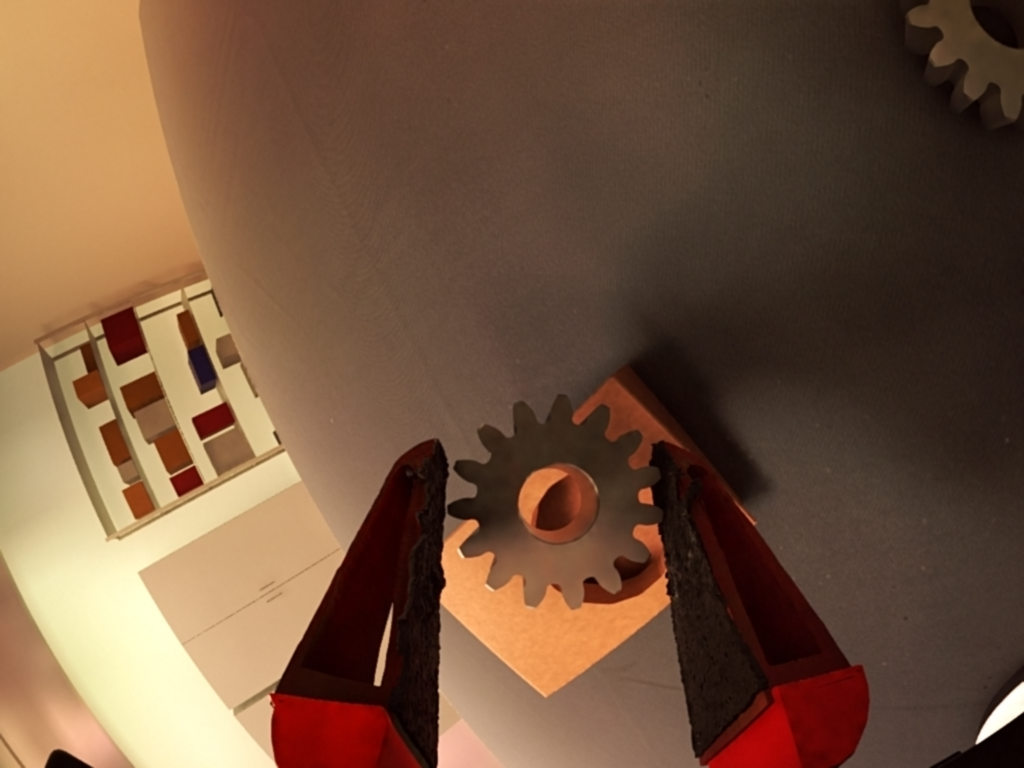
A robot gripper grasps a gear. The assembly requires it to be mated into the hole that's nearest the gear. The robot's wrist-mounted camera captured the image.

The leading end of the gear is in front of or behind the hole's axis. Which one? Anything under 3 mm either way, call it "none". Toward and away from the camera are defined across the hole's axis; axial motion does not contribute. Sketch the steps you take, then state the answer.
Leading end at (549, 499), hole at (602, 538)
Gap along the axis ≈ 21.7 mm
Pushed straight in, it lands at (558, 481)
Its miss has a component of 47.6 px toward the viewer
Scale that way ≈ 3.35 px/mm
Offset = 47.6 / 3.35 = 14.2 mm
So: in front
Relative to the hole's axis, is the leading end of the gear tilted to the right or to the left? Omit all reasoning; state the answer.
left
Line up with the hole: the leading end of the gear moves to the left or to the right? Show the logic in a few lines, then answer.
Leading end at (549, 499), hole at (602, 538)
Gap along the axis ≈ 21.7 mm
Pushed straight in, it lands at (558, 481)
Its miss has a component of 54.7 px to the left
Scale that way ≈ 3.48 px/mm
Offset = 54.7 / 3.48 = 15.7 mm
So: right
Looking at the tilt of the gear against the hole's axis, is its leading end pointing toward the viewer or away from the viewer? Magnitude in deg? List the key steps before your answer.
Leading end at (549, 499)
20 mm back along its center line: (556, 502)
If it were straight, that would be at (538, 522)
The difference has a component of 22.1 px toward the viewer
At about 4.74 px/mm, that's 22.1 / 4.74 = 4.7 mm
Its back end leans asin(4.7 / 20) = 14° that way, so its leading end points away from the viewer
So: away, 14°
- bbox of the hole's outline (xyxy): [528, 466, 675, 604]
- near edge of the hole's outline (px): (617, 466)
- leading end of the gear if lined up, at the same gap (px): (601, 565)
